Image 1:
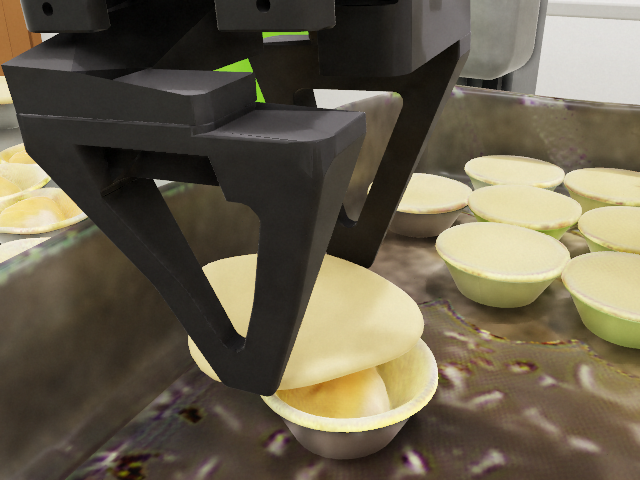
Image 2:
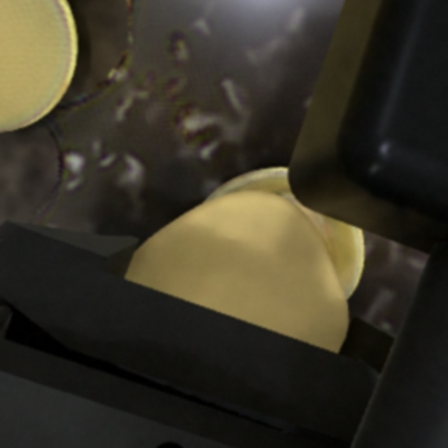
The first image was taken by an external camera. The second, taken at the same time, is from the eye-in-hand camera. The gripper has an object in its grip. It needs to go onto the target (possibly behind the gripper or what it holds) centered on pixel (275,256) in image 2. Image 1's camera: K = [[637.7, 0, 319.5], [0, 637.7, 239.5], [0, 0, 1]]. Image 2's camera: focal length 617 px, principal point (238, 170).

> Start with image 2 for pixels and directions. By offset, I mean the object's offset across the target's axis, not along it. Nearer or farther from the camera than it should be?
farther

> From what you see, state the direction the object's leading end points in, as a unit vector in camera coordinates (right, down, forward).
[0.01, -0.29, 0.96]

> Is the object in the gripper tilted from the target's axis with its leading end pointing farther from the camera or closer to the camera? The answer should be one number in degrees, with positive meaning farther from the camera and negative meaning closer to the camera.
-3.4

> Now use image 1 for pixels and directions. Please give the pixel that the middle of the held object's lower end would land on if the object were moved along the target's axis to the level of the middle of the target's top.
(304, 336)

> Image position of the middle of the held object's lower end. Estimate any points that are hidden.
(304, 323)

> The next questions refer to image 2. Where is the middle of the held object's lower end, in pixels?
(238, 298)

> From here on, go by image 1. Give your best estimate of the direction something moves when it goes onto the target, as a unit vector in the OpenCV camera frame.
[0.00, 0.91, 0.42]

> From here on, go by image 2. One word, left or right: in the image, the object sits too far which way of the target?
left

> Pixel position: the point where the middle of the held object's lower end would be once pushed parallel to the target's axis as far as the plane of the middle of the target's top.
(239, 291)

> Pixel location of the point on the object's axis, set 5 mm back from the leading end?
(238, 307)

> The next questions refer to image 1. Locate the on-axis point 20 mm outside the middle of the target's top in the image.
(344, 297)

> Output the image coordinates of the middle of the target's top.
(342, 358)
